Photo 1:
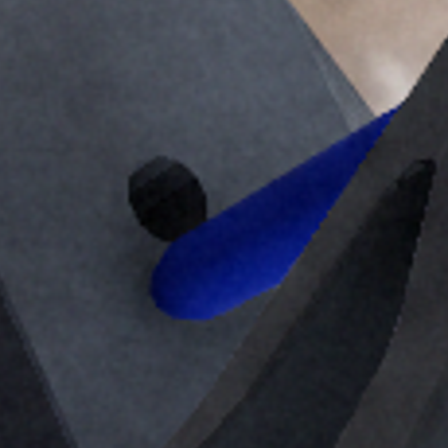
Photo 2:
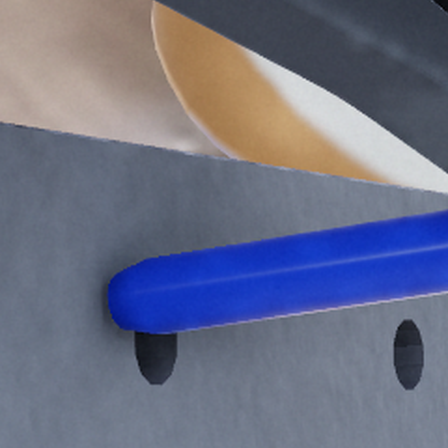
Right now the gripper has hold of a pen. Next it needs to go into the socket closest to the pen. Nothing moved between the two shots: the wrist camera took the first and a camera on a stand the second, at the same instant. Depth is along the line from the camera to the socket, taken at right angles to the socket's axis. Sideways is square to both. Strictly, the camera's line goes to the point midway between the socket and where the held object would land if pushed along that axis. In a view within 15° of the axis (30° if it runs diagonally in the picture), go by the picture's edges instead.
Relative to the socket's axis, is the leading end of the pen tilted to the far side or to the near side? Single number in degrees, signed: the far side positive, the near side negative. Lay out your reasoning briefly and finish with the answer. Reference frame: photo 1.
If it were straight, the pen would be seen about 37° from end-on
It's seen about 31° from end-on
Its back end leans 37 - 31 = 6° to the near side, so its leading end points to the far side
Answer: 6
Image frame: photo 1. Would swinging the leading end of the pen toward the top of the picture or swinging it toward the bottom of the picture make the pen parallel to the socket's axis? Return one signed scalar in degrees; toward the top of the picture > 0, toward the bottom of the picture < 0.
-1
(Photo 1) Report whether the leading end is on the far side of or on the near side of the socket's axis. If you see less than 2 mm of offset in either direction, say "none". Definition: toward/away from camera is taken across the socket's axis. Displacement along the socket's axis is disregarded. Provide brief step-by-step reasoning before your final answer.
Photo 1: leading end at (178, 288), socket at (168, 199)
Photo 2: leading end at (123, 301), socket at (156, 343)
Let g be the gap along the axis, d the offset away from photo 1's camera, and s the offset downward in photo 1
s ≈ 7.5 mm
In photo 1 it looks -3.8 mm out along the axis: 0.61 g + 0.79 d - 0.02 s = -3.8
In photo 2 it looks -3.3 mm out along the axis: 0.86 g + 0.06 d - 0.51 s = -3.3
Solving: g = 1.0 mm, d = -5.4 mm
Answer: Near side
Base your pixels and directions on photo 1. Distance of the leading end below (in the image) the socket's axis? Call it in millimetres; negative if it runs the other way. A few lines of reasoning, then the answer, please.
Leading end at (178, 288), socket at (168, 199)
Gap along the axis ≈ 1.0 mm
Pushed straight in, it lands at (172, 291)
Its miss has a component of 80.2 px toward the bottom of the picture
Scale that way ≈ 10.69 px/mm
Offset = 80.2 / 10.69 = 7.5 mm
Answer: 7.5
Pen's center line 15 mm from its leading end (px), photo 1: (255, 244)
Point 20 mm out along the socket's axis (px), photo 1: (284, 121)
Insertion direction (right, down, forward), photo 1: [-0.49, 0.38, 0.78]
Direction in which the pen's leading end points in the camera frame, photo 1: [-0.42, 0.33, 0.84]
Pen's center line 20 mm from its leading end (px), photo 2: (292, 275)
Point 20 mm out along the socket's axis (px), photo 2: (325, 339)
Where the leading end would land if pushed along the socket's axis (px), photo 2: (115, 301)
